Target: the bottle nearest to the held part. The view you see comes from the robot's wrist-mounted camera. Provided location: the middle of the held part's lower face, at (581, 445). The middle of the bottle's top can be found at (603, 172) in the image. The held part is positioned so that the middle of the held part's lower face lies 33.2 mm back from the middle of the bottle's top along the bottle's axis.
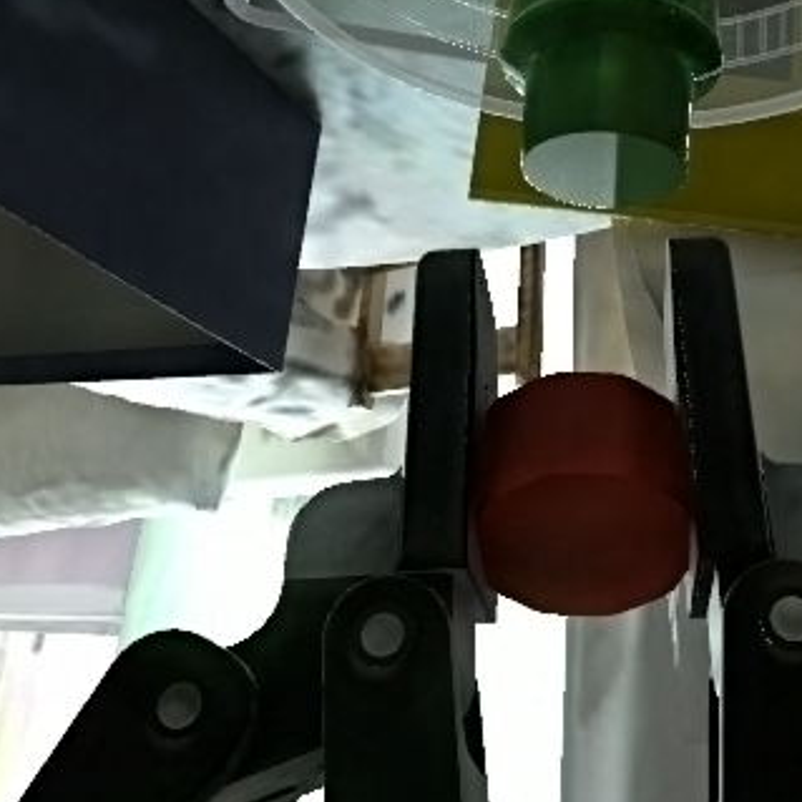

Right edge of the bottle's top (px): (689, 177)
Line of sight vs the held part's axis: 46.5°
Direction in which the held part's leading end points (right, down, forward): [0.03, -0.60, 0.80]
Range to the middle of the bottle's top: 14.0 cm
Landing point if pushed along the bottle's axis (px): (598, 179)

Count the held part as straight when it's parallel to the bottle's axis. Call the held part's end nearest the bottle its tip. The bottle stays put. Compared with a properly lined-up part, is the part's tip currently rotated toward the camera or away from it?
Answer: The tip is rotated 30.0° away from the camera.

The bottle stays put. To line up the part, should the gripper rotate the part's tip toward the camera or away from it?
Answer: Rotate the tip 30.0° toward the camera.

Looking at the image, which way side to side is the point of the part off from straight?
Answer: Left

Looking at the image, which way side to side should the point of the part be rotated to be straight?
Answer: Right

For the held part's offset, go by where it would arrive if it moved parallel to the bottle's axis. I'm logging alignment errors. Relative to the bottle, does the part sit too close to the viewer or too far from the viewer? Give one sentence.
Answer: It sits too far from the viewer.

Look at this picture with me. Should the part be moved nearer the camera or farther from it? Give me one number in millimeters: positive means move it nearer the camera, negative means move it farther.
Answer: +1.9 mm

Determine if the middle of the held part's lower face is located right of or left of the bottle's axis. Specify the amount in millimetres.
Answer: Left, 0.6 mm

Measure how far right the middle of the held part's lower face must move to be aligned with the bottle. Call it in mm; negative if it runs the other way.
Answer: 0.6
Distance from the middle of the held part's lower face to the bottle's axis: 2.0 mm
